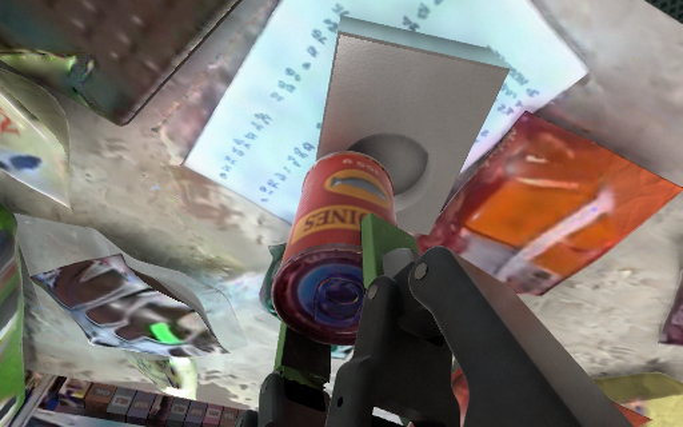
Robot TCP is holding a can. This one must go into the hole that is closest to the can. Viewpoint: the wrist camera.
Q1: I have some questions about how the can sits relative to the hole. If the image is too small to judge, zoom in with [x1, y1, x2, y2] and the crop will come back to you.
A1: [150, 90, 480, 420]
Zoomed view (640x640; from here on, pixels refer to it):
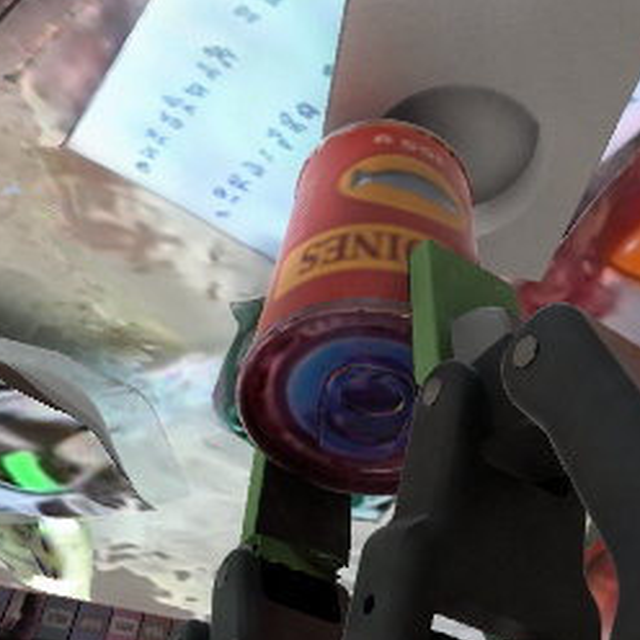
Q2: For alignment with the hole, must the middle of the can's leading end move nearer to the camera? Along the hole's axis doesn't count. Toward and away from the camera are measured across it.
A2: yes
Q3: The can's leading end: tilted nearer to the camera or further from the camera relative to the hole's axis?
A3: further
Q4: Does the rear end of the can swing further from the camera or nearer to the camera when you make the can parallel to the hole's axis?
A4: further
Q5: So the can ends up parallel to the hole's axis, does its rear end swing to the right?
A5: yes
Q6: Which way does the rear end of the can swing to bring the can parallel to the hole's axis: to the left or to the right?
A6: right
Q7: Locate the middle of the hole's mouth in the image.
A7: (453, 169)
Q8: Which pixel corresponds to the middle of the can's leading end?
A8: (383, 201)
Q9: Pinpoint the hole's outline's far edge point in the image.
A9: (454, 240)
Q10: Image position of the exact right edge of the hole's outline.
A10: (547, 163)
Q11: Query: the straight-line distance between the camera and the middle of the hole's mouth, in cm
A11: 21.1 cm
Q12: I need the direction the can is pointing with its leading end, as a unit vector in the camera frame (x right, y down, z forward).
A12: [0.06, -0.54, 0.84]
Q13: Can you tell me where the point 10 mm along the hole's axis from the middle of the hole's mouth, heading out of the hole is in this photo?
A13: (455, 188)
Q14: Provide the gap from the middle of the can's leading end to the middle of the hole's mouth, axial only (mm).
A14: 3.5
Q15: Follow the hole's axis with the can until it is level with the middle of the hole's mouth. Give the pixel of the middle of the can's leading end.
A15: (383, 194)
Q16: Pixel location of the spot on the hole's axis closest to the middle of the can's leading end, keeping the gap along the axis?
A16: (454, 175)
